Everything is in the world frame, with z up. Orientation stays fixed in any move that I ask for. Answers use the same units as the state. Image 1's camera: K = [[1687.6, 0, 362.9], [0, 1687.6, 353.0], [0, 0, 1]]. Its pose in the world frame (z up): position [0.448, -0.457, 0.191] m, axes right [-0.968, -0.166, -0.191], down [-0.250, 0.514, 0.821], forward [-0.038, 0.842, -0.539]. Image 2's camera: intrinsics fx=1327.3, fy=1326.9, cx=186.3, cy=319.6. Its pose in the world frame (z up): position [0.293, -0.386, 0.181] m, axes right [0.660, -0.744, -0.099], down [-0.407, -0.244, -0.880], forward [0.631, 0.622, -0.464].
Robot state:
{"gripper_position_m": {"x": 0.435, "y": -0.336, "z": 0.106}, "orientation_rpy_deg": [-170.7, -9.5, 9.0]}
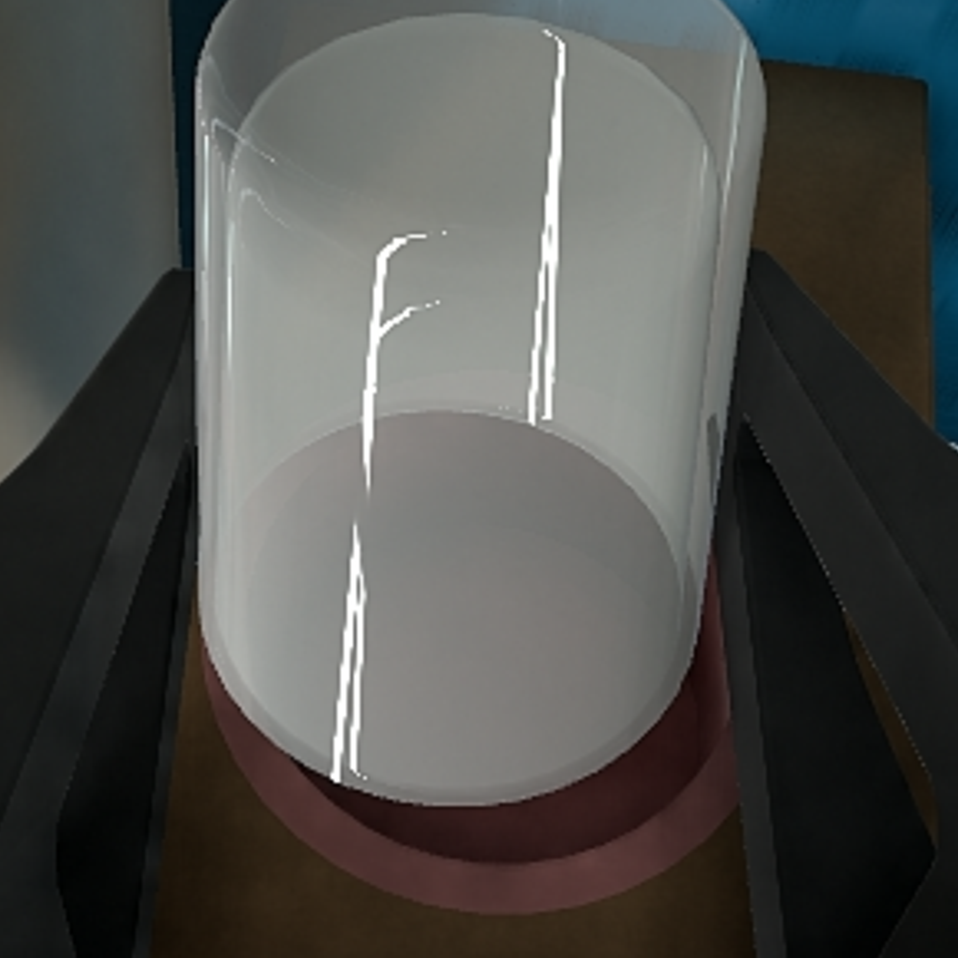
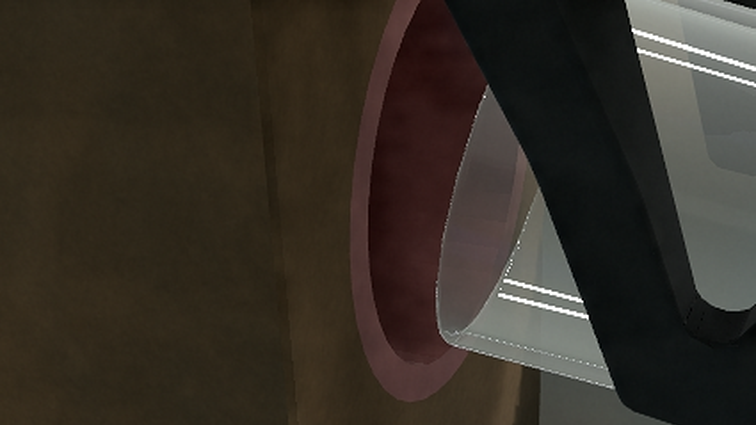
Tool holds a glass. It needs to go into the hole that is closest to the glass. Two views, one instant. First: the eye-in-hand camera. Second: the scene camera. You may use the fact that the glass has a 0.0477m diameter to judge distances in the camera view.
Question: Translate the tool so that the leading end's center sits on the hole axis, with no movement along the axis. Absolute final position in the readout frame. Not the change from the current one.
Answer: {"x": 0.430, "y": -0.337, "z": 0.106}
